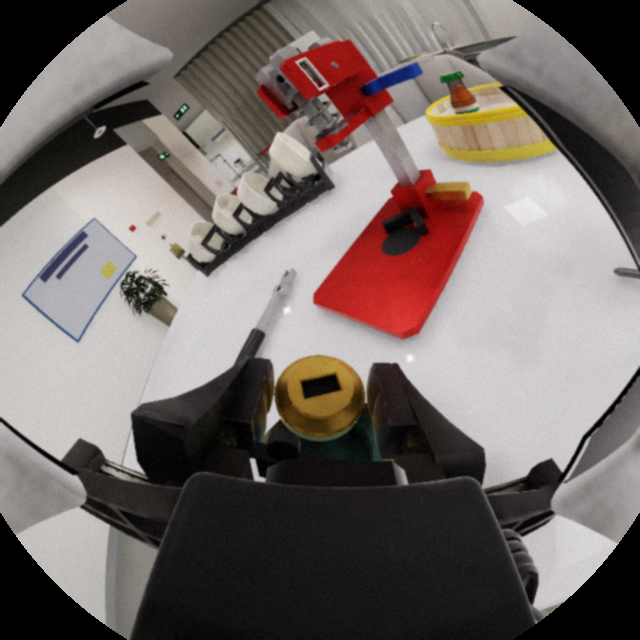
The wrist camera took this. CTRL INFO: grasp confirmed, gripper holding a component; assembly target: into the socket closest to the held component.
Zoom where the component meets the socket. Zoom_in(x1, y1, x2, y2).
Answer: zoom_in(220, 290, 480, 550)
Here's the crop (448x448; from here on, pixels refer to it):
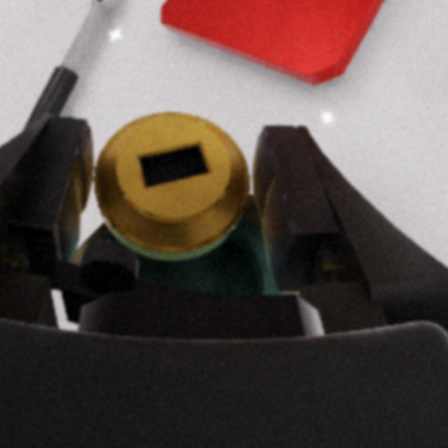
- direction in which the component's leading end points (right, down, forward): [-0.04, 0.65, 0.76]
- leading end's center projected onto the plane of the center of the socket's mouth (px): (172, 199)

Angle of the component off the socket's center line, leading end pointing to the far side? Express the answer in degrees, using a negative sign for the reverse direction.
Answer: 6

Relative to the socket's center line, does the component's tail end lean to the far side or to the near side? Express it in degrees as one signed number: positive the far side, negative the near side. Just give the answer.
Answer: -6
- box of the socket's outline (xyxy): [102, 213, 264, 361]
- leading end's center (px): (171, 189)

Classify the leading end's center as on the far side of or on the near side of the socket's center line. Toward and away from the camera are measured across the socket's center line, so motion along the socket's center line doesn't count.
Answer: far side

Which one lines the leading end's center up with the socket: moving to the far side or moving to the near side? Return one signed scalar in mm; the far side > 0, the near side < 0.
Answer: -26.9

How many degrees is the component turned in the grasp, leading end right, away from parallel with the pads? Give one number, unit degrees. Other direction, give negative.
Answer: 0
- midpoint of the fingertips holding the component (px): (172, 152)
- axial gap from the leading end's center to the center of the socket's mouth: 6.6 mm
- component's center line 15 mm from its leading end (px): (173, 167)

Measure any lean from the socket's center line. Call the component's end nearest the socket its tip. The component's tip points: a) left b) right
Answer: a
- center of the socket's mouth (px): (182, 283)
